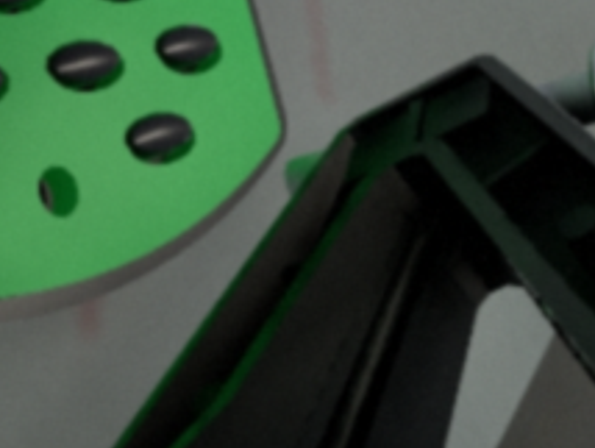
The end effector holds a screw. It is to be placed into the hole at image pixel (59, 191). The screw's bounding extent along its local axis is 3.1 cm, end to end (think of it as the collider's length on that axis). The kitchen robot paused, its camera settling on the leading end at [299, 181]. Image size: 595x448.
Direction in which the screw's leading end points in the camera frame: [-0.82, 0.29, 0.49]
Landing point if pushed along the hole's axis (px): [136, 227]

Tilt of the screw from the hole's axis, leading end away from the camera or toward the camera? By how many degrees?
2° toward

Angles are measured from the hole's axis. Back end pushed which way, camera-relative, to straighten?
Toward the camera.

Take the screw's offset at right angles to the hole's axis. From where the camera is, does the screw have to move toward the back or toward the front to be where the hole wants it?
front

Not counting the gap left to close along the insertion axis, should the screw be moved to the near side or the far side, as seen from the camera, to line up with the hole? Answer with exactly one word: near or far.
near
